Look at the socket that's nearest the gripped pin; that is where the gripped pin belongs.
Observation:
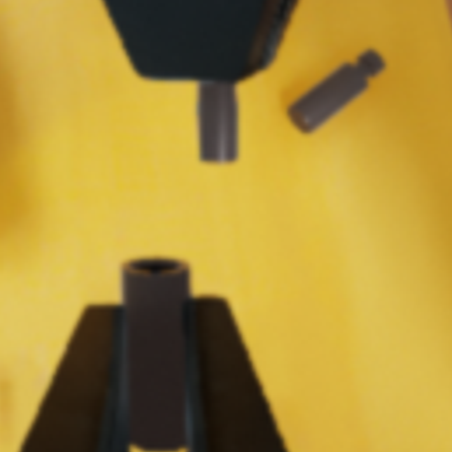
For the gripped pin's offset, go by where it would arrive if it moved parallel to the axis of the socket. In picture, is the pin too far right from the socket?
Yes
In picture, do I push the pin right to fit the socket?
No
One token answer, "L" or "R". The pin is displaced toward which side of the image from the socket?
R
